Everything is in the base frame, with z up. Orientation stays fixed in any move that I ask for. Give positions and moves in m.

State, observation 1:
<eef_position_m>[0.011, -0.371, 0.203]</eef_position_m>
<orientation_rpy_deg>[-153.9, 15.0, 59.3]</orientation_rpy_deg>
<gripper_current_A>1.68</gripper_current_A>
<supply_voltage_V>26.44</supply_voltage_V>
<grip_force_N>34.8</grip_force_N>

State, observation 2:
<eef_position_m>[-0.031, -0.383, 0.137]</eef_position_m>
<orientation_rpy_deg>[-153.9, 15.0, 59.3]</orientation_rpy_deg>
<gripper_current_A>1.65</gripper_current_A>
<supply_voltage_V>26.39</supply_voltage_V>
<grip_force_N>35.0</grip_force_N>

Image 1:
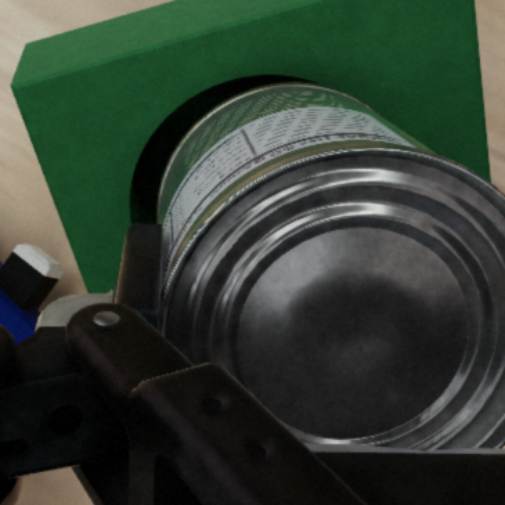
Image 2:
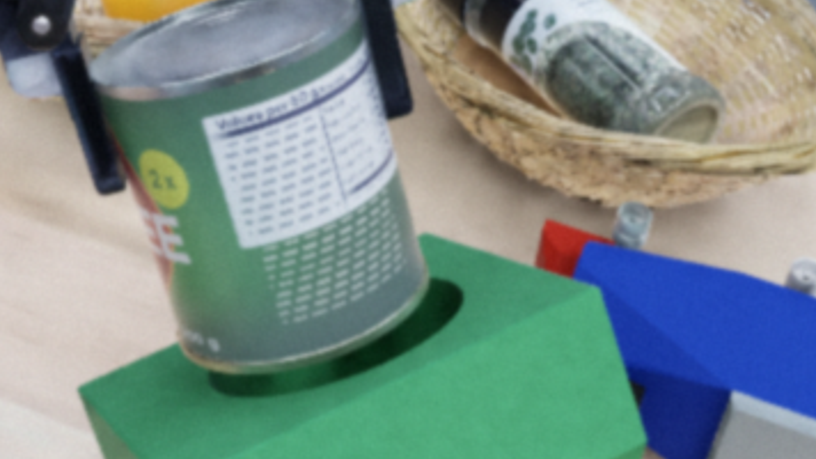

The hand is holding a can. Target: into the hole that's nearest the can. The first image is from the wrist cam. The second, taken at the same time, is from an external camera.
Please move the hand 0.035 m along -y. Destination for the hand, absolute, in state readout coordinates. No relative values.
[-0.031, -0.418, 0.137]

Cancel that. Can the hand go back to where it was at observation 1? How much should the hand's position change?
[0.042, 0.012, 0.066]
